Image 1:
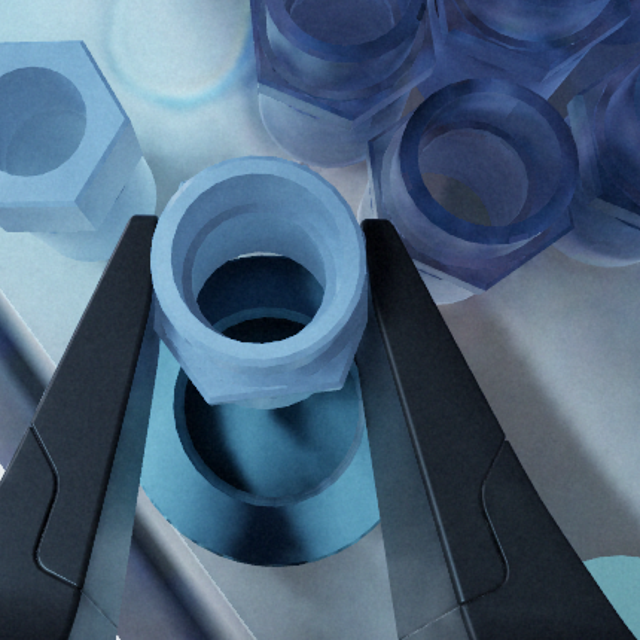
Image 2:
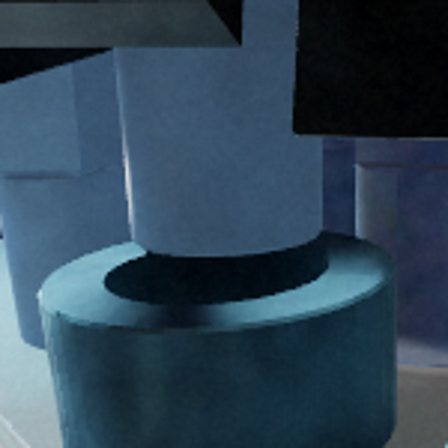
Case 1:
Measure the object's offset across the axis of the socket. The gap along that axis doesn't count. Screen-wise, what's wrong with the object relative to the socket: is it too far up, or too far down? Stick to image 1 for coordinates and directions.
It's too far up on the screen.
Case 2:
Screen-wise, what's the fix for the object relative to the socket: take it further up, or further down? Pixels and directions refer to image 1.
Take it further down on the screen.
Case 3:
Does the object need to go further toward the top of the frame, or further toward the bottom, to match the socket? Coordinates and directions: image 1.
Further toward the bottom
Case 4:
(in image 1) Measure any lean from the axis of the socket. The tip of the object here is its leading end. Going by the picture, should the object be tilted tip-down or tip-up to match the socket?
tip-up
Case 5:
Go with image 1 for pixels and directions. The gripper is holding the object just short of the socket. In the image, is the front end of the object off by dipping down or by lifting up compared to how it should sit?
down
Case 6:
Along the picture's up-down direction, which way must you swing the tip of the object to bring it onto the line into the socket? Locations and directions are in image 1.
Upward
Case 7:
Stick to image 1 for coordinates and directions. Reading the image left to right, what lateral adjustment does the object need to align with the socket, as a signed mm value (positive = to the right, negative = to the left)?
+0.8 mm
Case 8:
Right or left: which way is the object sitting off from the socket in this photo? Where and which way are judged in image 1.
left
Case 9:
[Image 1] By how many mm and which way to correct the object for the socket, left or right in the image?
0.8 mm right
